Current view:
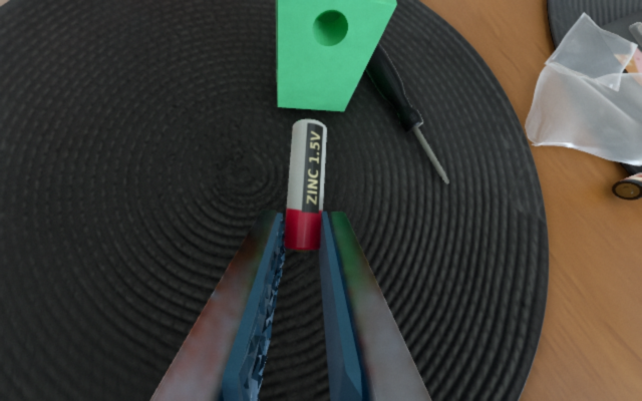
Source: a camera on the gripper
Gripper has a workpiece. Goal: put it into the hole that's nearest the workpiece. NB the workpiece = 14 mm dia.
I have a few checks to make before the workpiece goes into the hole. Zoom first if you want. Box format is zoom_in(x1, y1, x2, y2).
zoom_in(130, 0, 450, 320)
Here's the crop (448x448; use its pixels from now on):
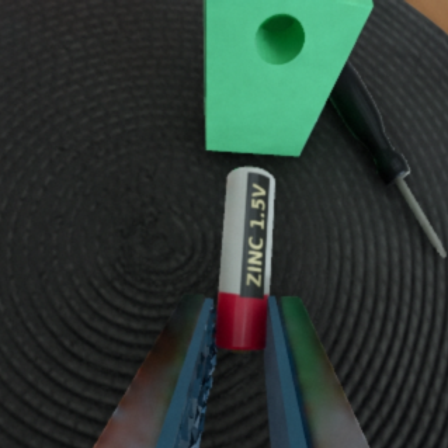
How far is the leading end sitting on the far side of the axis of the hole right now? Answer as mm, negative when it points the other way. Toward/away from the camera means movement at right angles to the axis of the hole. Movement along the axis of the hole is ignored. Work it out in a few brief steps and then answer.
Leading end at [251, 177], hole at [279, 41]
Gap along the axis ≈ 38.1 mm
Pushed straight in, it lands at [244, 69]
Its miss has a component of 24.0 px away from the camera
Scale that way ≈ 3.11 px/mm
Offset = 24.0 / 3.11 = 7.7 mm
Answer: 7.7
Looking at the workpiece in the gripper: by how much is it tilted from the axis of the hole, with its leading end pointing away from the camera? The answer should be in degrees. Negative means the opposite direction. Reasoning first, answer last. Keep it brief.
If it were straight, the workpiece would be seen about 59° from end-on
It's seen about 61° from end-on
Its back end leans 61 - 59 = 2° away from the camera, so its leading end points towards the camera
Answer: -2
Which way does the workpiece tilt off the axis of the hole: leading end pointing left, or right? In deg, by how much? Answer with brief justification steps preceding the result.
Leading end at [251, 177]
50 mm back along its center line: [240, 350]
If it were straight, that would be at [261, 350]
The difference has a component of 21.7 px left
At about 3.74 px/mm, that's 21.7 / 3.74 = 5.8 mm
Its back end leans asin(5.8 / 50) = 7° that way, so its leading end points right
Answer: right, 7°
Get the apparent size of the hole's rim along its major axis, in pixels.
53 px
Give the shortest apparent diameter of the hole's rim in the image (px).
48 px
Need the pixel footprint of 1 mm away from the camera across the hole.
3.4
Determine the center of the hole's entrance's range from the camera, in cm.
11.0 cm
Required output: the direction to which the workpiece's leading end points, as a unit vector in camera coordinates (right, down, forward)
[0.05, -0.99, 0.16]
